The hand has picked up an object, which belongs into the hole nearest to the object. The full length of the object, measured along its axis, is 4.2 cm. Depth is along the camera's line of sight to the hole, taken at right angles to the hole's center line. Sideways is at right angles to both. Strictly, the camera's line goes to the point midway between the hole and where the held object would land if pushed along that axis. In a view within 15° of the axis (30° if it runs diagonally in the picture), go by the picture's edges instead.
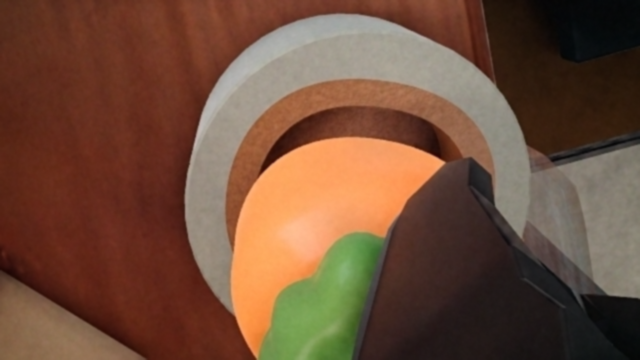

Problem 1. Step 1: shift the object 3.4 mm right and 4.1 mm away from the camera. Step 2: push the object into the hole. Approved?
No. Tilt the object's rear end 5° right, pivoting on its leading end. Then make that move, and slide it straight in.
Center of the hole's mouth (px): (362, 207)
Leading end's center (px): (359, 248)
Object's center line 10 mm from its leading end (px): (364, 278)
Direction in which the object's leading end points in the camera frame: [-0.02, -0.32, 0.95]
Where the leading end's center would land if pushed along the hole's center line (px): (338, 197)
